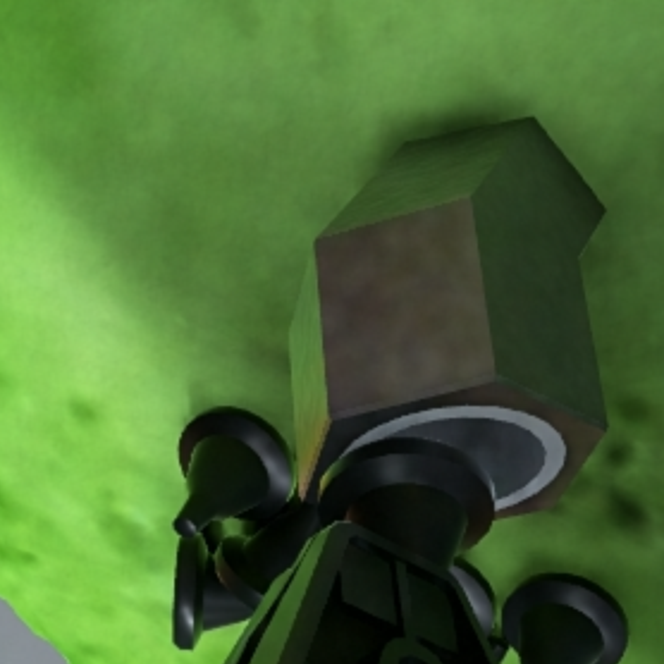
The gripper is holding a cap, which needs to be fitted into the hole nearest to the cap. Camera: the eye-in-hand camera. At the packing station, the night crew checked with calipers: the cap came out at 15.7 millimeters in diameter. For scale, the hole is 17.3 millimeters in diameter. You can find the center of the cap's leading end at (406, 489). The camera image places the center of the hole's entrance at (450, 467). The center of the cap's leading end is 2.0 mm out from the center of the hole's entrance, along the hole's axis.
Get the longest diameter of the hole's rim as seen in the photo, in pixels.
193 px
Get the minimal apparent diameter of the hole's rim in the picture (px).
93 px
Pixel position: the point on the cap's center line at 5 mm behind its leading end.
(406, 533)
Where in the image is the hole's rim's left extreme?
(354, 478)
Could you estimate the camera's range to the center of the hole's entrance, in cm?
12.7 cm
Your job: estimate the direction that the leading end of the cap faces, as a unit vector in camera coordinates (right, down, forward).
[0.03, -0.81, 0.59]
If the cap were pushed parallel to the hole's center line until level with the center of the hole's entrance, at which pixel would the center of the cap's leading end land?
(404, 469)
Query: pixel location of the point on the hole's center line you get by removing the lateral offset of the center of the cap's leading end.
(452, 487)
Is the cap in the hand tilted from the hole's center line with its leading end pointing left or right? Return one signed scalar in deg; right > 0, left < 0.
5
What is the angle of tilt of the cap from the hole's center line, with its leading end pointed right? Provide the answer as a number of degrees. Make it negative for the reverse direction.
5
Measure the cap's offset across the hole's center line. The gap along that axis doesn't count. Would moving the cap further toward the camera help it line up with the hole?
No
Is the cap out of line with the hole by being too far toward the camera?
Yes
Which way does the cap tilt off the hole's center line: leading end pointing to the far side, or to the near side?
Far side
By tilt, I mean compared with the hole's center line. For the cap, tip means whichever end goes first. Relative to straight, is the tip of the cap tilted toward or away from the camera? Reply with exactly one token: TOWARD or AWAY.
AWAY
